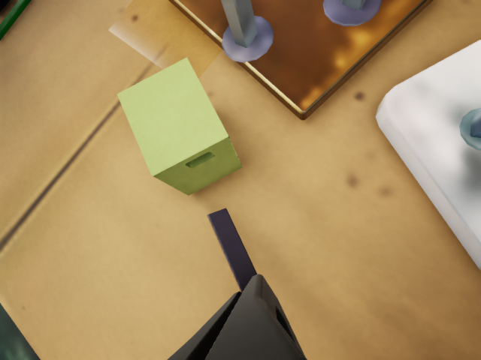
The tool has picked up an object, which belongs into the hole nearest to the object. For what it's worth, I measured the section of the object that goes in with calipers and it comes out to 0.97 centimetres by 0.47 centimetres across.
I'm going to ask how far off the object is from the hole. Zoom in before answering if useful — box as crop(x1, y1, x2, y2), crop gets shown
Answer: crop(110, 100, 310, 300)
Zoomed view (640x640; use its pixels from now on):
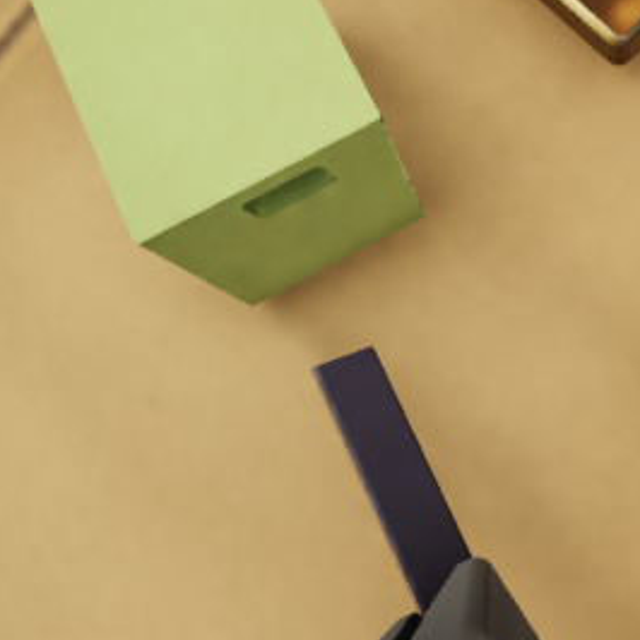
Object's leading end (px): x=341, y=356
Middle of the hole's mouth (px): x=290, y=193
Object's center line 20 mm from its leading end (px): x=402, y=491
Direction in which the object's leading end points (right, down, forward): [-0.43, -0.86, 0.28]
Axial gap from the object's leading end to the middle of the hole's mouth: 26.2 mm
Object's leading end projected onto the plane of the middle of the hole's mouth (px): x=265, y=196
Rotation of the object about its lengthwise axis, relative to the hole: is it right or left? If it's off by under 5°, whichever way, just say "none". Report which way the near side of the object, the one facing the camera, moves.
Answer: Right
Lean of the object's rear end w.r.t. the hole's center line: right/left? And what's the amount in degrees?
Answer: Left, 1.2°
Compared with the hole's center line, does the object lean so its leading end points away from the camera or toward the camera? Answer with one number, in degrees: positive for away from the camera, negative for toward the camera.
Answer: 0.8
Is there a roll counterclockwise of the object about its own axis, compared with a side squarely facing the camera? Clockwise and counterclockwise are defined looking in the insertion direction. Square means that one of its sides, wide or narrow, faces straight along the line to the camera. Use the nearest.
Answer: No
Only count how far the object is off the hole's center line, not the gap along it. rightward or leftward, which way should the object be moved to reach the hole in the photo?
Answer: rightward
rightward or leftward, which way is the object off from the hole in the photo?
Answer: leftward
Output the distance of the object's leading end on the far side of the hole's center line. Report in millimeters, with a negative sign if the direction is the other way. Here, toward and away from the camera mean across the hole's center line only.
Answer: -2.8
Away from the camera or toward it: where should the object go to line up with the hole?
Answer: Away from it
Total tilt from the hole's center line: 1.4°
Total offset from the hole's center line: 4.5 mm
